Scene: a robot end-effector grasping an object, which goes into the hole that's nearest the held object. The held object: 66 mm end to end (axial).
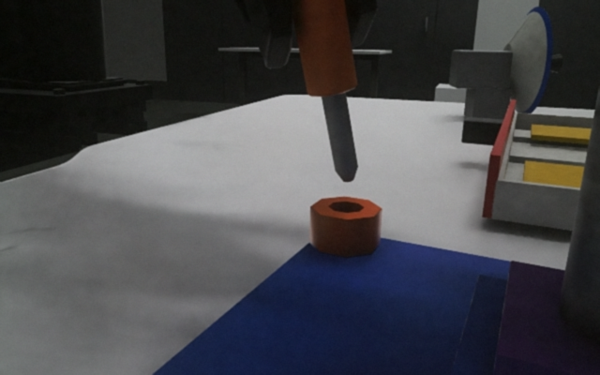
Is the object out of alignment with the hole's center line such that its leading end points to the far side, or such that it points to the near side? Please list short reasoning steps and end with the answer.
If it were straight, the object would be seen about 74° from end-on
It's seen about 69° from end-on
Its top leans 74 - 69 = 5° to the near side, so its leading end points to the far side
=> Far side
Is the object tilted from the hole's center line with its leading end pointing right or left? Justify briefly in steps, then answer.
Leading end at [348, 180]
50 mm back along its center line: [318, 8]
If it were straight, that would be at [356, 4]
The difference has a component of 37.4 px left
At about 3.7 px/mm, that's 37.4 / 3.7 = 10.1 mm
Its top leans asin(10.1 / 50) = 12° that way, so its leading end points right
=> Right
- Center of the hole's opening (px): [346, 206]
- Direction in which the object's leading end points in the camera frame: [0.20, 0.92, 0.35]
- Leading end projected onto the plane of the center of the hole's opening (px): [347, 203]
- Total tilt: 13 deg
